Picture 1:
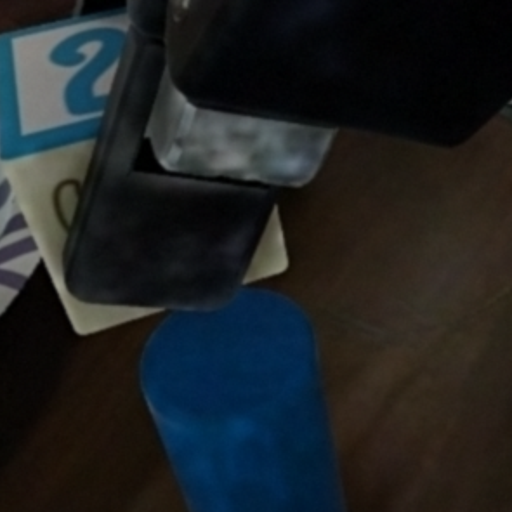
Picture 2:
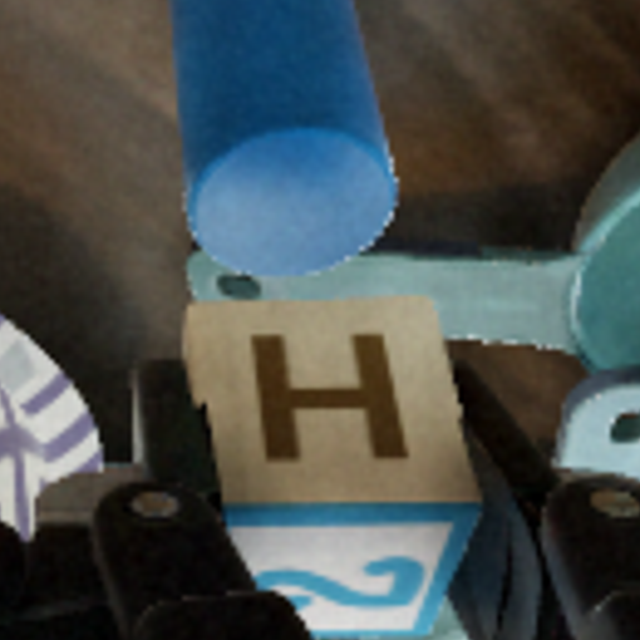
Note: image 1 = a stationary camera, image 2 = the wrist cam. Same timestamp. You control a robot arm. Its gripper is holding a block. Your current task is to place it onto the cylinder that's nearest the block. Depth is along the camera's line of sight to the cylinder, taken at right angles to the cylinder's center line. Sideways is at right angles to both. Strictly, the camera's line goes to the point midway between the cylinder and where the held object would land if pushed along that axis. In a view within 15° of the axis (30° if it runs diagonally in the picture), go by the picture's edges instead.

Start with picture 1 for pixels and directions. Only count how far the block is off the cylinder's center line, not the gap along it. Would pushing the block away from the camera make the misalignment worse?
Yes

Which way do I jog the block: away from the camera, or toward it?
toward

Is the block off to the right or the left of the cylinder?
It's off to the left.

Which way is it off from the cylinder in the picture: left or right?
Left

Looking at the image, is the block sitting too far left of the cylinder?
Yes
